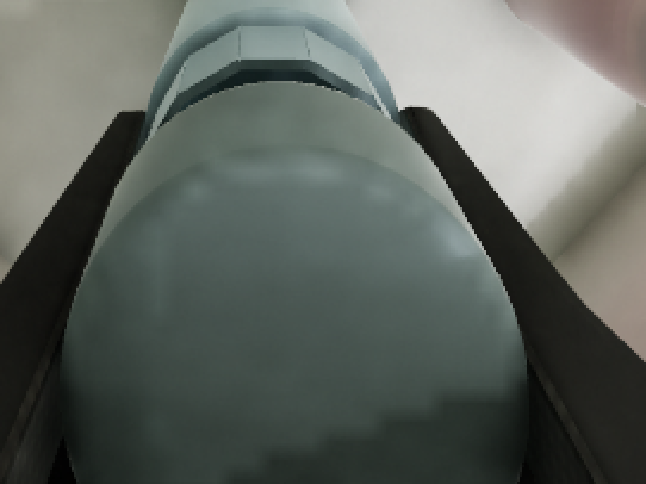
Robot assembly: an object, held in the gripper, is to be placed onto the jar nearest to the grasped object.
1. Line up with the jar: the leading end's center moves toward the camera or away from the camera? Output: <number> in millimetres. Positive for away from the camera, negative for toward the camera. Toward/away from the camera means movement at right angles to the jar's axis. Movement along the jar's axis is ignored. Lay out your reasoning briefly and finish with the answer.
Leading end at [282, 262], jar at [275, 198]
Gap along the axis ≈ 7.7 mm
Pushed straight on, it lands at [279, 217]
Its miss has a component of 19.0 px away from the camera
Scale that way ≈ 8.01 px/mm
Offset = 19.0 / 8.01 = 2.4 mm
Answer: -2.4

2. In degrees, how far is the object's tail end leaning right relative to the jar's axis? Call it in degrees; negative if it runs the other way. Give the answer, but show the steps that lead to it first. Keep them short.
Leading end at [282, 262]
10 mm back along its center line: [288, 340]
If it were straight, that would be at [287, 340]
The difference has a component of 1.0 px right
At about 10.26 px/mm, that's 1.0 / 10.26 = 0.1 mm
Its tail end leans asin(0.1 / 10) = 1° that way, so its leading end points left
Answer: +1
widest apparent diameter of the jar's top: 289 px
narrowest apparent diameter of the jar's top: 274 px
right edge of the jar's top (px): [416, 192]
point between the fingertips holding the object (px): [272, 132]
